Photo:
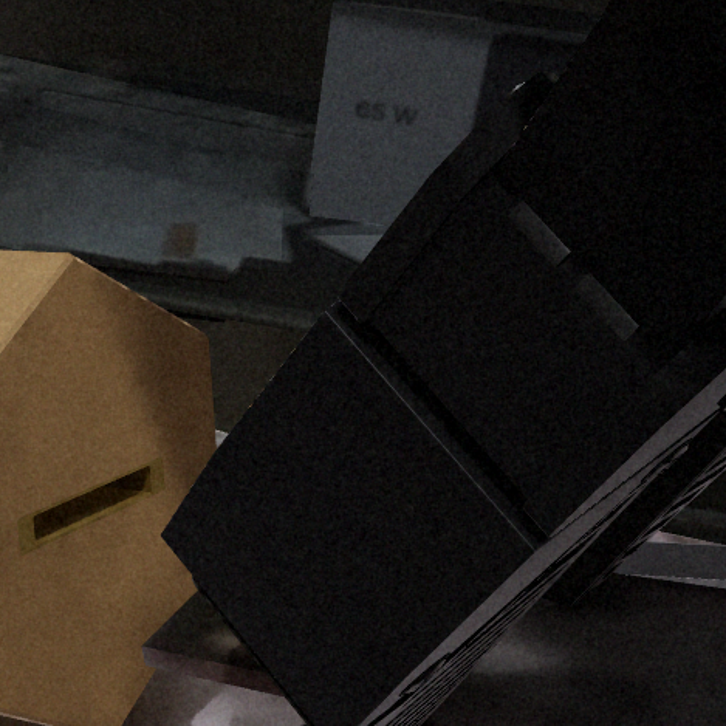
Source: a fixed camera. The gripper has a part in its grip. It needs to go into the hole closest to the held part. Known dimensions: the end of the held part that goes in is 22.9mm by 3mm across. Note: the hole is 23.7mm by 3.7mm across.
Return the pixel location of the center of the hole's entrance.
(94, 503)
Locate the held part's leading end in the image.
(185, 609)
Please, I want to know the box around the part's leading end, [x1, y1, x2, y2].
[132, 558, 233, 664]
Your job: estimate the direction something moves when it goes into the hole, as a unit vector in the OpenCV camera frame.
[-0.83, -0.06, 0.56]
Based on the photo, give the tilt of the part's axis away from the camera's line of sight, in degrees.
56°
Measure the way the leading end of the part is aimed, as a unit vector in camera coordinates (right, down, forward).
[-0.83, -0.05, 0.56]
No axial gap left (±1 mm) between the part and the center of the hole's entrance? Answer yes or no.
no
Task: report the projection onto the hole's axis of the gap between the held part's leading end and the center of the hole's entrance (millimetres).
8.3 mm
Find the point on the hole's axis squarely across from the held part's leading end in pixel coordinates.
(148, 511)
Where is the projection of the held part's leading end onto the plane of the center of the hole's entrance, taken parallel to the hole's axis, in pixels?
(132, 600)
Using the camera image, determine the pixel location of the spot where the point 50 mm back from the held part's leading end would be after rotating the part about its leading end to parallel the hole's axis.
(547, 671)
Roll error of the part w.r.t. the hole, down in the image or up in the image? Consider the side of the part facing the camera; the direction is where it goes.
down
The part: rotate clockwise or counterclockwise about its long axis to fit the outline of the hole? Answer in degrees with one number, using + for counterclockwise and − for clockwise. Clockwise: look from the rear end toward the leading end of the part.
-11
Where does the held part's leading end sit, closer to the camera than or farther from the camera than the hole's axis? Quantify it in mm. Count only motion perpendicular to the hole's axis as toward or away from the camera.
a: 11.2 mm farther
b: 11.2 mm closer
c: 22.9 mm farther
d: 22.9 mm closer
a
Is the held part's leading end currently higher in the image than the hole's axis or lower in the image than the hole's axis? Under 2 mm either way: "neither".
lower
